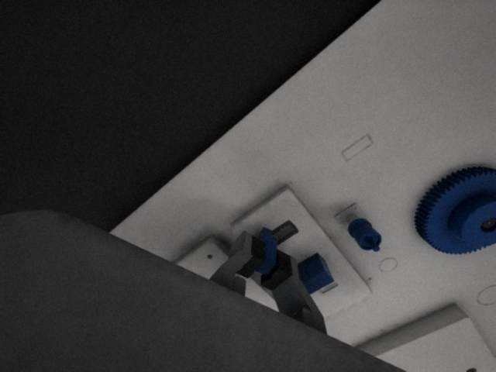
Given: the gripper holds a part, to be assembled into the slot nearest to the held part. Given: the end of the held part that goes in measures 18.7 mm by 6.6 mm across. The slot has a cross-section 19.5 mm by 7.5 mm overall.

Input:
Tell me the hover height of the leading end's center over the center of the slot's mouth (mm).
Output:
3.1 mm
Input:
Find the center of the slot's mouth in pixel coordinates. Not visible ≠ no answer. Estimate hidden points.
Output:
[280, 234]
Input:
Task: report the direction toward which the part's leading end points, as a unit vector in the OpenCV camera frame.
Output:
[-0.01, -0.38, 0.92]
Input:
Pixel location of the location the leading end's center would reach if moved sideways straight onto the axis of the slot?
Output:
[280, 237]
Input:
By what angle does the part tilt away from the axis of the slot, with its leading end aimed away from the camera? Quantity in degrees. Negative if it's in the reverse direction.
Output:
0
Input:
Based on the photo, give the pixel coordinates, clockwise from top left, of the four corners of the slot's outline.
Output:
[265, 238], [288, 223], [294, 231], [271, 245]
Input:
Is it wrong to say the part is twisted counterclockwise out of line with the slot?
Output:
No
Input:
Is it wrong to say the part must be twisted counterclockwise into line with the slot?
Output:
Yes
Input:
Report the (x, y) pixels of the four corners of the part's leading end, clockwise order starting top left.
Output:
[263, 226], [272, 230], [259, 250], [251, 247]
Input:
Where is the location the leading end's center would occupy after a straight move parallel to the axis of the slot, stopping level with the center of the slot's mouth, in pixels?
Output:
[261, 236]
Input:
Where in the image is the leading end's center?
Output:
[261, 239]
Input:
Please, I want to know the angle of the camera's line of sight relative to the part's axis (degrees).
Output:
36°
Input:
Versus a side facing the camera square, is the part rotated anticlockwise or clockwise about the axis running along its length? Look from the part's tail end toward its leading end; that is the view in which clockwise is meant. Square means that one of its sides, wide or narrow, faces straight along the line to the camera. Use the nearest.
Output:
Clockwise
